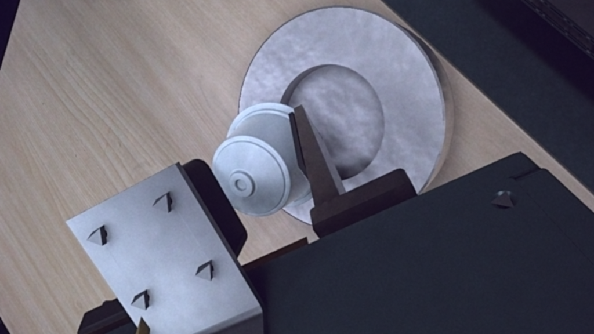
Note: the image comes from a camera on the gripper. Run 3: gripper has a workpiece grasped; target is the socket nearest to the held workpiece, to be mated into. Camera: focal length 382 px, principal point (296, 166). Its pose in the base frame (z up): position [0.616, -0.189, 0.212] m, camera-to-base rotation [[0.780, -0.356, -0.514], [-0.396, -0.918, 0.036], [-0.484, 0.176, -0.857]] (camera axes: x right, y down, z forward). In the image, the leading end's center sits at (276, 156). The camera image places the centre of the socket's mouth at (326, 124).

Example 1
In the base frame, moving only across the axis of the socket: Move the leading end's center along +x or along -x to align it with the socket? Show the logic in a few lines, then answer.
Move down in the image ≈ -9.4 mm, along [-0.20, -0.98, 0.00]
Move farther from the camera ≈ -21.2 mm, along [-0.98, 0.20, 0.00]
x: -9.4 × -0.2 + -21.2 × -0.98 = 22.7 mm
Final answer: +x
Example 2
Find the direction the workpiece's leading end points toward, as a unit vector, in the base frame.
[-0.04, 0.22, -0.98]
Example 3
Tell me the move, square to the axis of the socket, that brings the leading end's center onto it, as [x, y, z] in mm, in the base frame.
[22.7, 5.1, 0.0]
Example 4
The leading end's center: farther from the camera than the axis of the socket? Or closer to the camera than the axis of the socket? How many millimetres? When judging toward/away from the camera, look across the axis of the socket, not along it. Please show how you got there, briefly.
Leading end at (276, 156), socket at (326, 124)
Gap along the axis ≈ 20.4 mm
Pushed straight in, it lands at (296, 150)
Its miss has a component of 35.9 px farther from the camera
Scale that way ≈ 1.69 px/mm
Offset = 35.9 / 1.69 = 21.2 mm
Final answer: farther, 21.2 mm
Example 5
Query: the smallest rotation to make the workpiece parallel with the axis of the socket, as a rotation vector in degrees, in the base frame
[-13, -2, 0]
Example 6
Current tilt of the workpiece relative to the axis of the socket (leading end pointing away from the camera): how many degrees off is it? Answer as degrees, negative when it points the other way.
5
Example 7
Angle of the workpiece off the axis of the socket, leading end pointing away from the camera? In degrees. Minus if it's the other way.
5
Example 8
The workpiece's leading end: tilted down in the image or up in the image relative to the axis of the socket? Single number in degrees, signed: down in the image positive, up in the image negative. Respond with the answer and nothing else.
-12
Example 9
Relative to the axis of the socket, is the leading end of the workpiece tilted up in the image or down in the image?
up
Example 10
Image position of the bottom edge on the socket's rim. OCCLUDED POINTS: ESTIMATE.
(340, 181)
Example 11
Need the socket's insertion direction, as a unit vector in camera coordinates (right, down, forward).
[0.48, -0.18, 0.86]
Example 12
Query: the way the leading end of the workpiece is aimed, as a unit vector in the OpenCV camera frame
[0.36, -0.36, 0.86]
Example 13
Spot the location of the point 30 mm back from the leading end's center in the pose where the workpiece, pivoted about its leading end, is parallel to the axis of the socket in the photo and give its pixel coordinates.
(238, 166)
